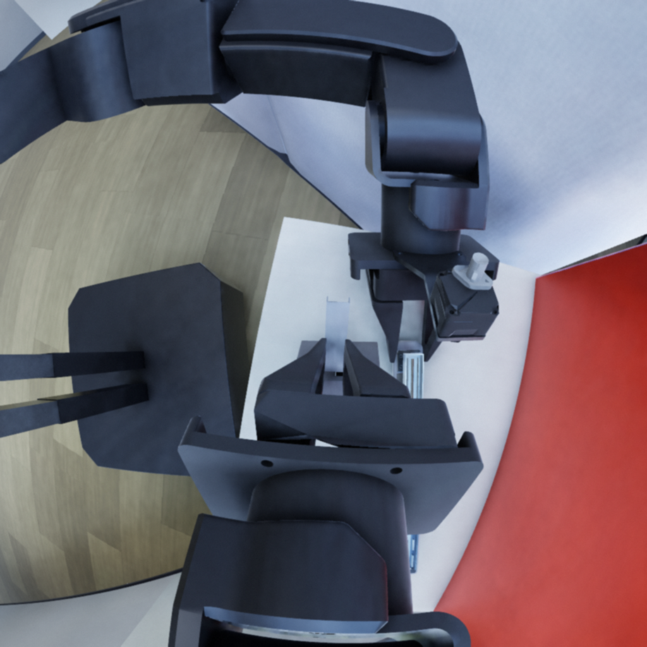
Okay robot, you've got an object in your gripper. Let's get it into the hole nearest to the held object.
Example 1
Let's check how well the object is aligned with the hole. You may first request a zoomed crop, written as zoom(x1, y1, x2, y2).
zoom(290, 310, 390, 410)
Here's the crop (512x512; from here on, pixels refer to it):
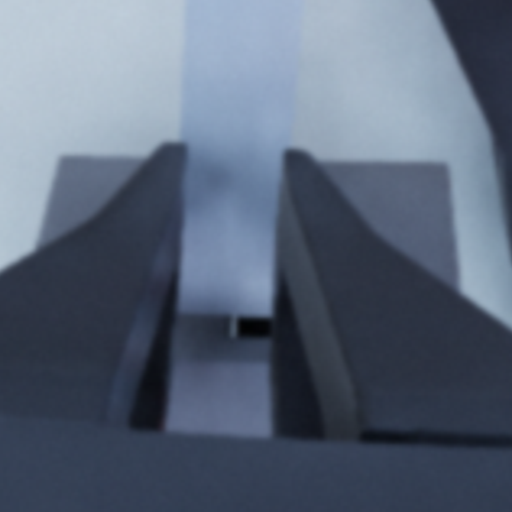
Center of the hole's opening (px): [289, 318]
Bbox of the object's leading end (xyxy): [172, 278, 275, 318]
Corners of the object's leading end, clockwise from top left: [175, 278], [275, 284], [274, 318], [172, 312]
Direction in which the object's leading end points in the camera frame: [-0.03, 0.83, 0.56]
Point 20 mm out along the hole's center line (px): [291, 186]
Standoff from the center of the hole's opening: 2.9 mm
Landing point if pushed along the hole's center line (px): [224, 316]
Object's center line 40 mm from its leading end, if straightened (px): [220, 15]
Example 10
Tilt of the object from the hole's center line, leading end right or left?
Left
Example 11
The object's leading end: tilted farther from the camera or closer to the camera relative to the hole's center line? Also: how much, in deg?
Farther, 5 degrees
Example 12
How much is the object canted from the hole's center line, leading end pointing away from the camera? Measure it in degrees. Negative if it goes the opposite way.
+5
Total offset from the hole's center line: 8.3 mm
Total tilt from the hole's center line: 6 degrees
